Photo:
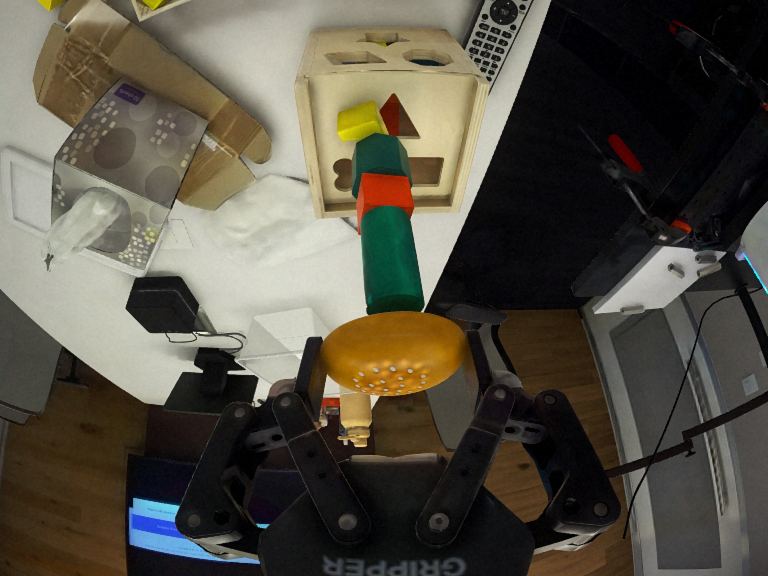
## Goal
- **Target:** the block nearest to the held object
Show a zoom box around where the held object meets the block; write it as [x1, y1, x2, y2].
[280, 230, 530, 480]
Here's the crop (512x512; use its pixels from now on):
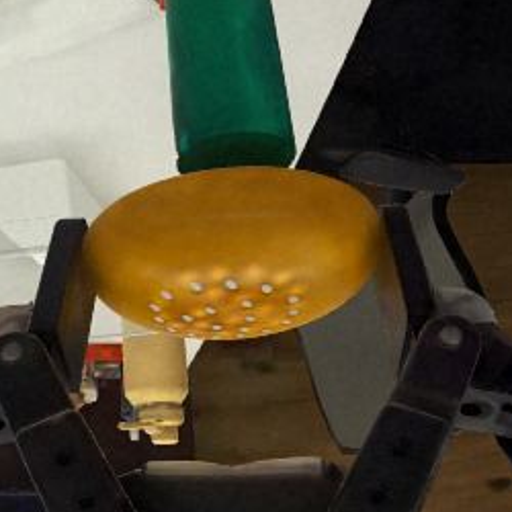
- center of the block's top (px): [237, 163]
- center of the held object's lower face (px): [231, 243]
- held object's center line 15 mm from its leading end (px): [236, 300]
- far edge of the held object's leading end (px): [238, 298]
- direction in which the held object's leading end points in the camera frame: [-0.07, -0.80, 0.60]
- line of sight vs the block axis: 62.0°
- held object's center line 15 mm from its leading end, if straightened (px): [237, 302]
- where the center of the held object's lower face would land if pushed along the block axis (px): [223, 170]
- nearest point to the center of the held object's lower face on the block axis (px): [245, 237]
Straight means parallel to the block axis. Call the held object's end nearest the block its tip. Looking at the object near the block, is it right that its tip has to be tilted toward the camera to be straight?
Yes
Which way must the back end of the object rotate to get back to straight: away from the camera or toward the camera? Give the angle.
Away from the camera, 4.9°
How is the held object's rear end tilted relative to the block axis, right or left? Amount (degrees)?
left, 0.2°
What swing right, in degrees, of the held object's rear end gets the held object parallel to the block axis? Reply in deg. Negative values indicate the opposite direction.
0.2
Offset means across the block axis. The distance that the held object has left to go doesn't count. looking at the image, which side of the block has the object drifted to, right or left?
left
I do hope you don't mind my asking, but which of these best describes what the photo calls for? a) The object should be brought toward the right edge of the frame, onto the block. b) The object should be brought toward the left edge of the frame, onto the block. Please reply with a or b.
a
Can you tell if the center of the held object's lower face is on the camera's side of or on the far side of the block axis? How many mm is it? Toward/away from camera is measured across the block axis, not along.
far side, 2.9 mm
